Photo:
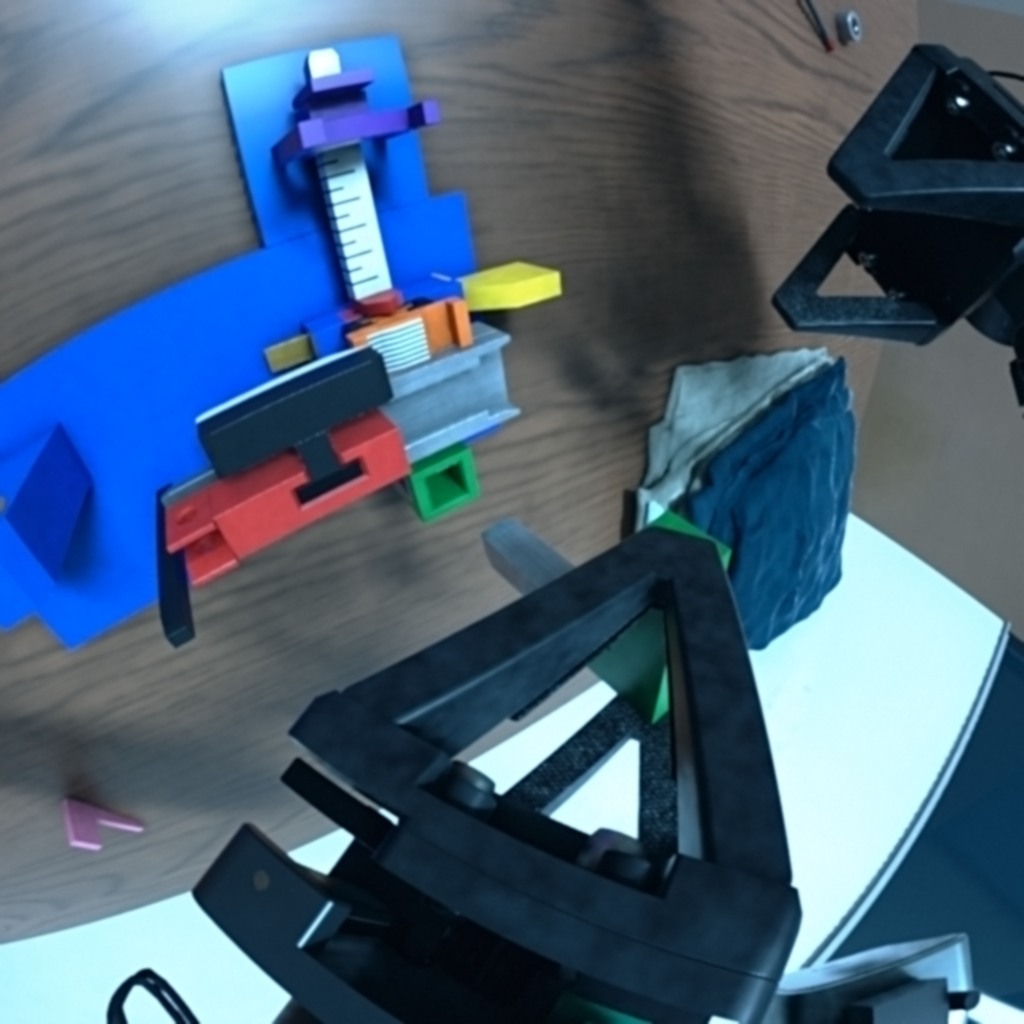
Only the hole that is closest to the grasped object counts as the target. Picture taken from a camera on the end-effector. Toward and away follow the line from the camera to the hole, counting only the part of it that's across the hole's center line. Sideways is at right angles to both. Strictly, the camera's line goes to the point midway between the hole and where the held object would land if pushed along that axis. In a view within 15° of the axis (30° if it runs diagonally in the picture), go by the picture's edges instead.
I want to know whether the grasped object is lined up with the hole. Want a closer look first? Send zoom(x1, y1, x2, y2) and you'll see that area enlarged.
zoom(390, 410, 610, 630)
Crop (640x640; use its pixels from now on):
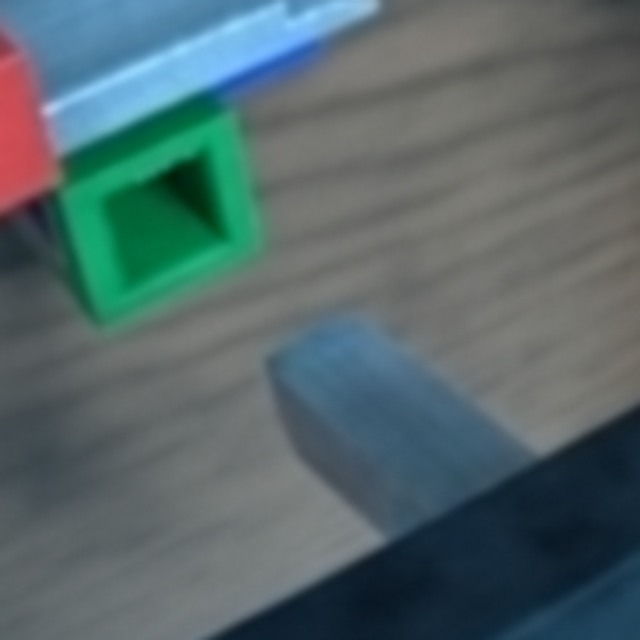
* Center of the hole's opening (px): (165, 223)
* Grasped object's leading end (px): (305, 367)
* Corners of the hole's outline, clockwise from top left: (98, 201), (207, 149), (228, 244), (125, 296)
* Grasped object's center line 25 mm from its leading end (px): (432, 475)
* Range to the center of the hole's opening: 19.9 cm
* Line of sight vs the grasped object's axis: 50 deg
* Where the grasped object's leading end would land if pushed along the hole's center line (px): (200, 260)
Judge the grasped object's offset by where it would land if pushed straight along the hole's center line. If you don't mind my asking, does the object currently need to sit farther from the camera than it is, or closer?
closer
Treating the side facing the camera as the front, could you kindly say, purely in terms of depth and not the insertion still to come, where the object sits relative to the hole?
Behind it
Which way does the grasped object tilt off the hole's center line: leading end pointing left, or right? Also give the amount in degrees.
Left, 3 deg
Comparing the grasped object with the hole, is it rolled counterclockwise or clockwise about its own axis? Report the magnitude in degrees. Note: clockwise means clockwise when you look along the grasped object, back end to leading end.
0 deg
